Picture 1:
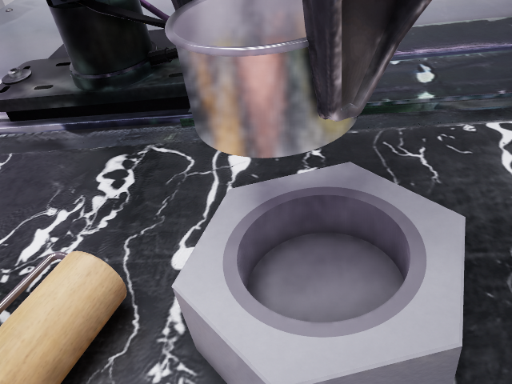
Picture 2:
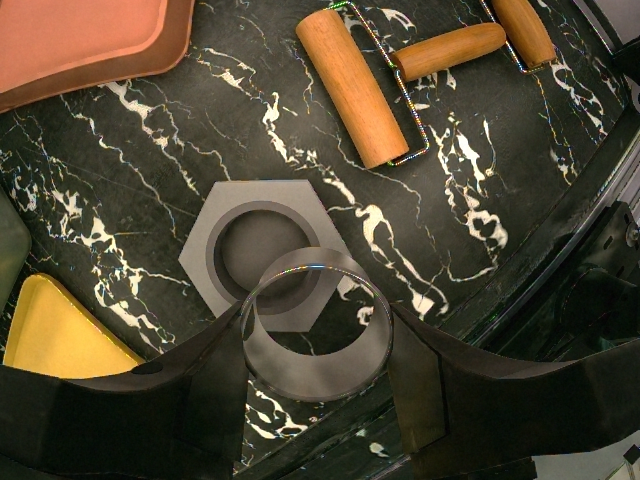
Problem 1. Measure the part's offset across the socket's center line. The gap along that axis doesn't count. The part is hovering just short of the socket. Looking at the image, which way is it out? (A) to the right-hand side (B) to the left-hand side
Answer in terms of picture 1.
B
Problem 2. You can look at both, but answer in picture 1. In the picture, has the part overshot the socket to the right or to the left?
It has overshot to the left.
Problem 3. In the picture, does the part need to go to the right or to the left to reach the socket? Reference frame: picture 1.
It needs to go to the right.
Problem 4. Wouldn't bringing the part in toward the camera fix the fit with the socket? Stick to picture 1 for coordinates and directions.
Yes
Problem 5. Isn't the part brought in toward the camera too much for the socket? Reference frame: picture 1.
No
